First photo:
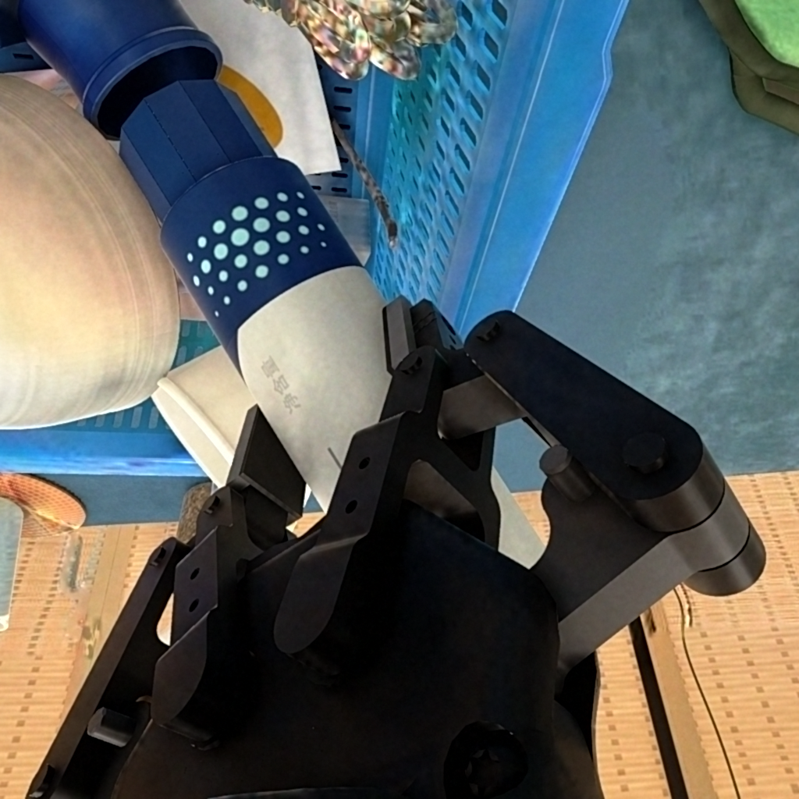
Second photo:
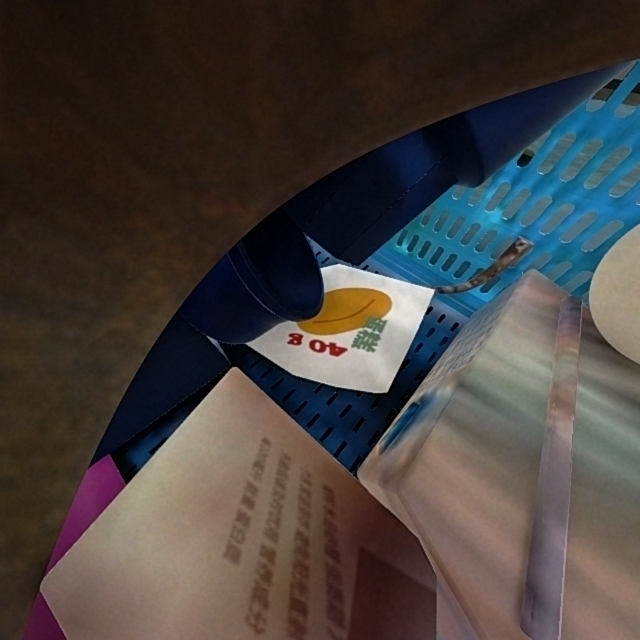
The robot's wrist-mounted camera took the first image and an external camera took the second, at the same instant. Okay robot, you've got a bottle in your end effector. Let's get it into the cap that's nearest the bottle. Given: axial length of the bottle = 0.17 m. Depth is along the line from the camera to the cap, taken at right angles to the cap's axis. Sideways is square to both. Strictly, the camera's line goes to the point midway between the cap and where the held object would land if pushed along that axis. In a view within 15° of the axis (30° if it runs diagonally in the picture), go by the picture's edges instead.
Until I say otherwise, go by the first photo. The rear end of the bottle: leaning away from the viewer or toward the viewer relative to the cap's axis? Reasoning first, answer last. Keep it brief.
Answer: If it were straight, the bottle would be seen about 71° from end-on
It's seen about 54° from end-on
Its rear end leans 71 - 54 = 17° toward the viewer, so its leading end points away from the viewer
Final answer: Toward
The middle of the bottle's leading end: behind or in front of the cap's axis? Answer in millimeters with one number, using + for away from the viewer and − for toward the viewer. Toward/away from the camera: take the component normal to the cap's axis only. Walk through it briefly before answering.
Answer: The first photo: leading end at (184,133), cap at (159,94)
The second photo: leading end at (317,210), cap at (288,252)
Let g be the gap along the axis, d the offset away from the first photo's camera, and s the offset to the right in the first photo
s ≈ -0.6 mm
In the first photo it looks 11.8 mm out along the axis: 0.92 g + 0.39 d = 11.8
In the second photo it looks -6.2 mm across the axis (down is positive): 1.0 d - 0.01 s = -6.2
Solving: g = 15.5 mm, d = -6.2 mm
Final answer: -6.2
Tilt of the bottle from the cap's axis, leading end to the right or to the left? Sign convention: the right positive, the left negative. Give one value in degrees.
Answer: 2
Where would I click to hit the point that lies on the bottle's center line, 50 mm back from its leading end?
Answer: (267,264)
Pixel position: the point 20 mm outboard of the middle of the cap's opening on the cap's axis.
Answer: (199,151)
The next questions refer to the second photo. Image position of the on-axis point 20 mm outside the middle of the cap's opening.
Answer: (340,222)
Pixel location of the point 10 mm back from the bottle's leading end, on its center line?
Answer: (341,181)
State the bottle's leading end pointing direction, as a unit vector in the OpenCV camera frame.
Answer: [-0.66, 0.52, 0.54]
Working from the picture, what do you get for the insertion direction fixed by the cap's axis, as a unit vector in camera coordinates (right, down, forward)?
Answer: [-0.85, 0.31, 0.43]
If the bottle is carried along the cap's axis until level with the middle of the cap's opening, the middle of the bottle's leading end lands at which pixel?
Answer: (277,235)
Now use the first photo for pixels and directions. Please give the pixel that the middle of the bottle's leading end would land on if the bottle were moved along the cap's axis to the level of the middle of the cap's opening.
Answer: (152,88)
